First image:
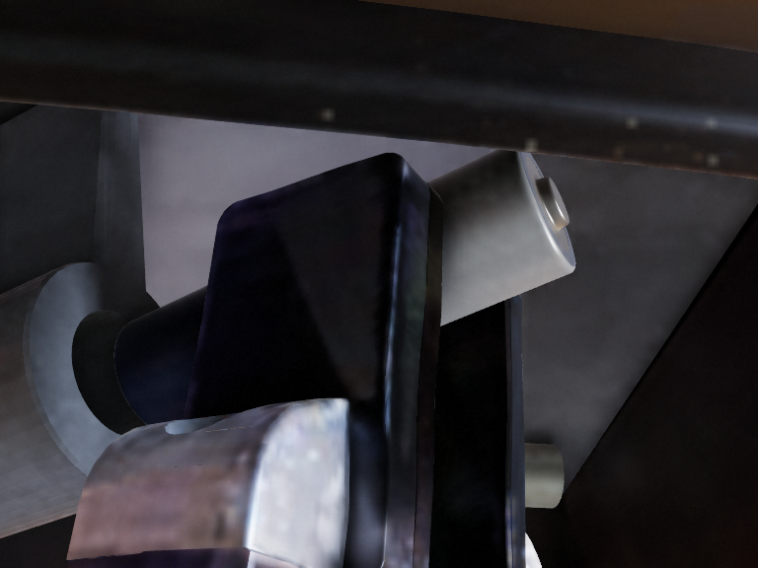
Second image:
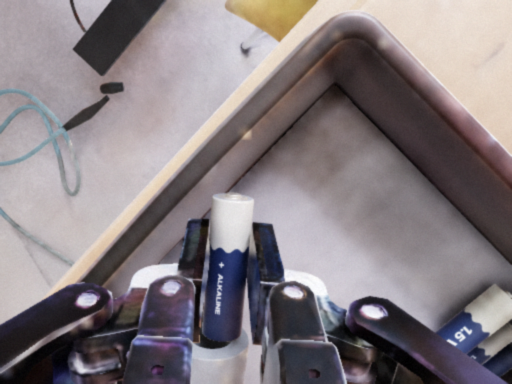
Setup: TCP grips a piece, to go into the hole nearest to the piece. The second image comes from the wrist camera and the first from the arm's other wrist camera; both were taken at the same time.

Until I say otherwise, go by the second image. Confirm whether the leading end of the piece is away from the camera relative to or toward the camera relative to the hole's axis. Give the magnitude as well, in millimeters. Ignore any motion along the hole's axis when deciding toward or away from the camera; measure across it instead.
Away, 0.3 mm

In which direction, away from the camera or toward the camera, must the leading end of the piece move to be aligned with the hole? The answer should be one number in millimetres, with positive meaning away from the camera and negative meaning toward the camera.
-0.3
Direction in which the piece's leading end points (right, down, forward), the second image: [-0.09, 0.98, 0.16]
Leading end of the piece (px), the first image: (154, 377)
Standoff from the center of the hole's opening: 1.9 mm
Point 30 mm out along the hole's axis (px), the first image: (348, 283)

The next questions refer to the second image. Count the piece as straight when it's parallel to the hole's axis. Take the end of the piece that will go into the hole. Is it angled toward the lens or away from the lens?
Toward the lens

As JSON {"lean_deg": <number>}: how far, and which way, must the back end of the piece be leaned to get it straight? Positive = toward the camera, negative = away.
{"lean_deg": 3}
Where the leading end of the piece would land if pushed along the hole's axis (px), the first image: (142, 382)
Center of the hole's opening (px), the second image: (211, 336)
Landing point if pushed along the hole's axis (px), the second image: (221, 337)
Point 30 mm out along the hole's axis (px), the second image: (218, 257)
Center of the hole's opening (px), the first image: (121, 372)
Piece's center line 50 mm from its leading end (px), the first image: (555, 201)
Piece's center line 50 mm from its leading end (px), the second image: (233, 194)
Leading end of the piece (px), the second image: (221, 332)

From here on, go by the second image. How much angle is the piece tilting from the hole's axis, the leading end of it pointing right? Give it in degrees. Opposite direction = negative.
0

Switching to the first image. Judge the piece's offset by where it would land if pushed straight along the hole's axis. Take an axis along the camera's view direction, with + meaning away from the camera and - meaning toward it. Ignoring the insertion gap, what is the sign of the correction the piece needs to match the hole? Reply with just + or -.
-

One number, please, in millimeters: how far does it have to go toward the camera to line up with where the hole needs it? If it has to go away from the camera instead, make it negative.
+3.0 mm
